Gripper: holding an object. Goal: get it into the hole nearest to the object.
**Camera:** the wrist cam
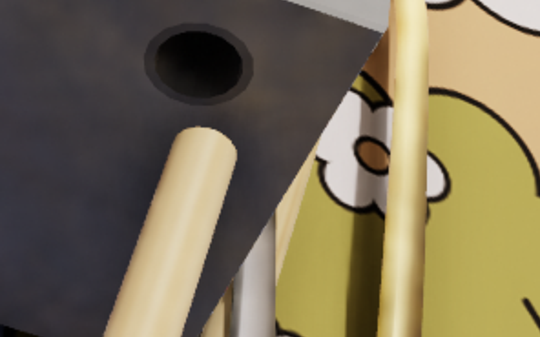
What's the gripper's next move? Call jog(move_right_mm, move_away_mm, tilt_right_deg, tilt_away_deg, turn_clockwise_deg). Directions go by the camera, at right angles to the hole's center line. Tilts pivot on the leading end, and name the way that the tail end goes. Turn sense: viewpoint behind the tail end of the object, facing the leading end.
jog(-1.9, -5.0, 6, 0, 0)
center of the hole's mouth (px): (198, 65)
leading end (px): (206, 144)
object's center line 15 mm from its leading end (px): (161, 279)
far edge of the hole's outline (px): (192, 97)
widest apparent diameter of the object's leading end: 64 px
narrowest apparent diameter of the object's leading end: 45 px
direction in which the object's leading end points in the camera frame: [0.31, -0.79, 0.53]
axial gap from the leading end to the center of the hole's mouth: 0.37 cm
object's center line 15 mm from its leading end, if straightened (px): (182, 283)
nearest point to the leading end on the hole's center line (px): (192, 96)
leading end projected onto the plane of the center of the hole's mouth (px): (212, 113)
